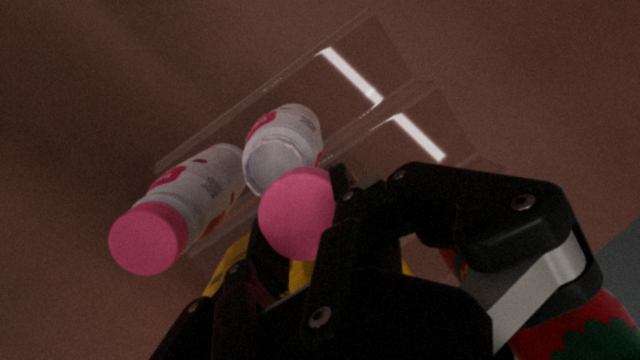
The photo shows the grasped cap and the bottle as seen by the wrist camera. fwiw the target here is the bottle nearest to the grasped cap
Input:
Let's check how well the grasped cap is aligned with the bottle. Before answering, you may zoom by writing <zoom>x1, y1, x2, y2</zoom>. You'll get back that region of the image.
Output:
<zoom>180, 80, 380, 280</zoom>
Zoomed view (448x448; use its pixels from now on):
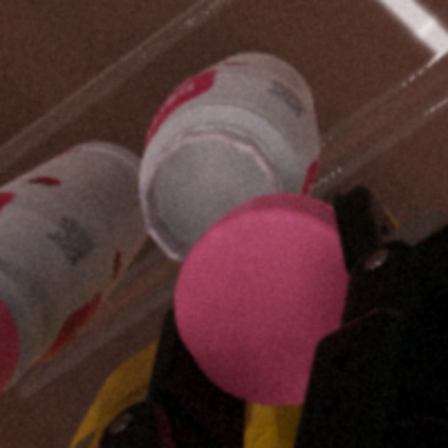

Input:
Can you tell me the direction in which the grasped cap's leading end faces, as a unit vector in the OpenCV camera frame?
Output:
[0.10, -0.18, 0.98]

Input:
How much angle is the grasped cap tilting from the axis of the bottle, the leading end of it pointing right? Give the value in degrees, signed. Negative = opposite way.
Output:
6

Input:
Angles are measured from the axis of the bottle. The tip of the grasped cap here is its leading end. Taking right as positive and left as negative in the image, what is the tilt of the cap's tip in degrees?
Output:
6°

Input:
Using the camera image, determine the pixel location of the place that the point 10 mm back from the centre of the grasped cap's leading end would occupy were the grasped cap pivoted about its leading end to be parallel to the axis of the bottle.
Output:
(285, 301)

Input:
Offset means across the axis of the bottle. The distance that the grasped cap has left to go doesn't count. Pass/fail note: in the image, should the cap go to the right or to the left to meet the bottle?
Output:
To the left

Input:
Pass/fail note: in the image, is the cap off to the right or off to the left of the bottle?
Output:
Off to the right

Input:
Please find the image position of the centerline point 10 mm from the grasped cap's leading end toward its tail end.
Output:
(280, 298)

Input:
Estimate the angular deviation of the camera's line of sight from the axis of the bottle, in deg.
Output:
14

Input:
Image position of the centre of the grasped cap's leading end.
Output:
(286, 285)

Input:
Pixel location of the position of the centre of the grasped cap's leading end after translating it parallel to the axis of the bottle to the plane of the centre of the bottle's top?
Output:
(288, 247)

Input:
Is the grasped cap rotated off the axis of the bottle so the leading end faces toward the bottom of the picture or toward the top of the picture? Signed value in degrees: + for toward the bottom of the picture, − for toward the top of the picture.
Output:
3

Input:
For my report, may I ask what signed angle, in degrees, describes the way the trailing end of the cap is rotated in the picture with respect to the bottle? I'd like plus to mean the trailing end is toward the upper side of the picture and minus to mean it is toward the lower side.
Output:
+3°

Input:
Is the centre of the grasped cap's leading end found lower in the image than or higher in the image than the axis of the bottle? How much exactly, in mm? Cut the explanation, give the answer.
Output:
11 mm lower

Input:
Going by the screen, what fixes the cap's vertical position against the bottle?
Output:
Bring it higher

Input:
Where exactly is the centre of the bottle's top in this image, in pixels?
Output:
(210, 203)
